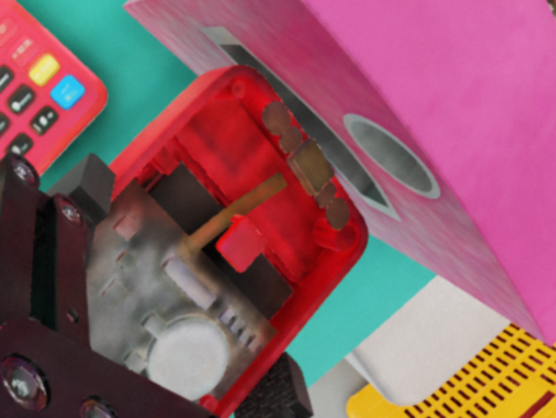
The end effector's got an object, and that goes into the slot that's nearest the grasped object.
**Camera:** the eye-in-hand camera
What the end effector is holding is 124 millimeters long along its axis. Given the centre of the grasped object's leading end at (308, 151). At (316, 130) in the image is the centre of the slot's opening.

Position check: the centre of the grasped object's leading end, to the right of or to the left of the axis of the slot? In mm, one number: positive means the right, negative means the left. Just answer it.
1.9
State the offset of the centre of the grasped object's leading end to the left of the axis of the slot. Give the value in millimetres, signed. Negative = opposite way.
-1.9
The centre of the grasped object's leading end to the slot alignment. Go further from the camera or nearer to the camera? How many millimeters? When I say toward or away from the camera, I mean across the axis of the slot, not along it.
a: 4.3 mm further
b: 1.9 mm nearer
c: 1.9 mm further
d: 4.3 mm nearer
a
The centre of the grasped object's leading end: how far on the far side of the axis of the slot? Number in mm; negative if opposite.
-4.3
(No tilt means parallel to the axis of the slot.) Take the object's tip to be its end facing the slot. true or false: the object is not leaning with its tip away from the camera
false
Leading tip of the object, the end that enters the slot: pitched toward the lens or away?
Away
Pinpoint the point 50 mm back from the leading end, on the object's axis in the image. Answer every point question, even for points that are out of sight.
(174, 303)
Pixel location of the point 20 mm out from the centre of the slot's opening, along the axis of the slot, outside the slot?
(266, 188)
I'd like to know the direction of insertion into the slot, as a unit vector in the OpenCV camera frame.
[0.65, -0.75, -0.12]
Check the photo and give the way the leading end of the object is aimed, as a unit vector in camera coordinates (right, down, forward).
[0.64, -0.76, 0.12]
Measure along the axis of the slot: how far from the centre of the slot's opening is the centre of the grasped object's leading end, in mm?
6.3 mm
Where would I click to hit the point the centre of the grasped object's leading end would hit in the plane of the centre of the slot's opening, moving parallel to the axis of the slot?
(324, 132)
